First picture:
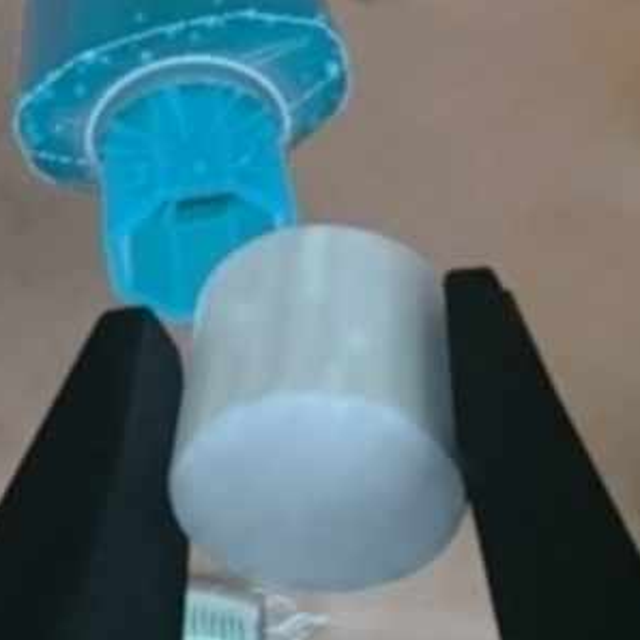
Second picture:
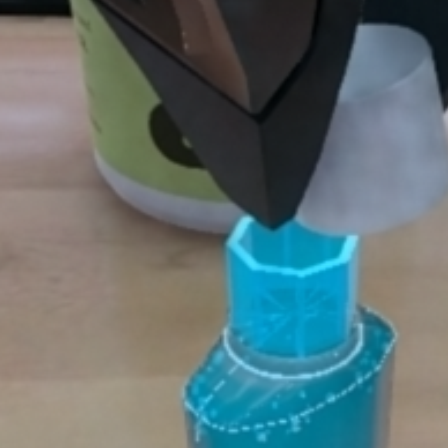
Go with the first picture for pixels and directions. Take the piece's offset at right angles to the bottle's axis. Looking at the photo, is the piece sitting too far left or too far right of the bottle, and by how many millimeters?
Too far right, 9.6 mm

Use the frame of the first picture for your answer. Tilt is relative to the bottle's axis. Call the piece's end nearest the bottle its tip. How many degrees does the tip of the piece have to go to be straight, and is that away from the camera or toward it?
7°, toward the camera

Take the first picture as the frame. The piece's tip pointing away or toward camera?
away

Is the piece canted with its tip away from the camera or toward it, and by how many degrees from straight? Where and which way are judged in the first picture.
Tip away from the camera, 7°

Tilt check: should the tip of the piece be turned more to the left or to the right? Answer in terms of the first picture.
left

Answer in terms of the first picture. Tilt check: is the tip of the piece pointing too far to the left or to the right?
right

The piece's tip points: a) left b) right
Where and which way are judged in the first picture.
b

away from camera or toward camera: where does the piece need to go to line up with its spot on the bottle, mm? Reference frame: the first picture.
toward camera, 4.4 mm

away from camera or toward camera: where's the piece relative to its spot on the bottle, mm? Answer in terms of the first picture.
away from camera, 4.4 mm
